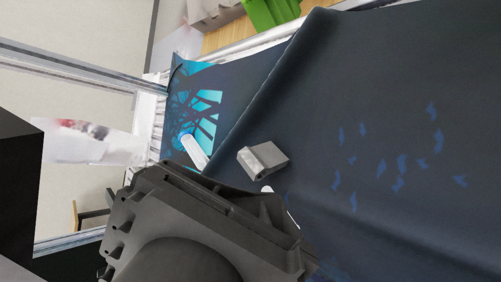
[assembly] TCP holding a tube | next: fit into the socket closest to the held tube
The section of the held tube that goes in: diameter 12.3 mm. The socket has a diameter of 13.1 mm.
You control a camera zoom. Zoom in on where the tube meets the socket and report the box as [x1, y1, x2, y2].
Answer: [220, 130, 320, 230]
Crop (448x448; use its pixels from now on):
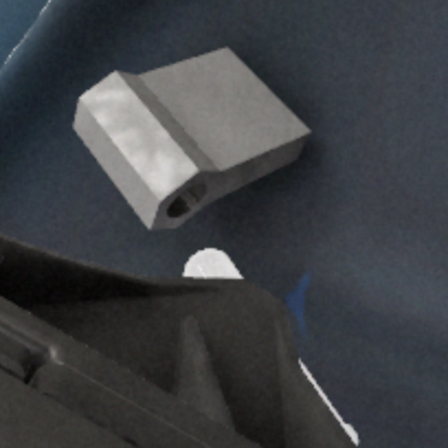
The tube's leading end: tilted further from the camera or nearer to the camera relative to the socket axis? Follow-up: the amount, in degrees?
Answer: 15 deg further
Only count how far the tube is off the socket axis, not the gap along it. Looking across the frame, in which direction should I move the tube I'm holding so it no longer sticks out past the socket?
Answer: To the right.
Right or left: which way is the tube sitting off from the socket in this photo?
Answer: left
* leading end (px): (198, 257)
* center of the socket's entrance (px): (187, 200)
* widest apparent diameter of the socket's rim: 50 px
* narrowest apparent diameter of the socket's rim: 19 px
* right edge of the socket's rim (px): (206, 184)
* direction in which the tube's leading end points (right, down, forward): [-0.42, -0.52, 0.75]
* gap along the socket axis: 1.37 cm
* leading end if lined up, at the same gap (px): (219, 241)
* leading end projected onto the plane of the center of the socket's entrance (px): (166, 216)
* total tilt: 16 deg
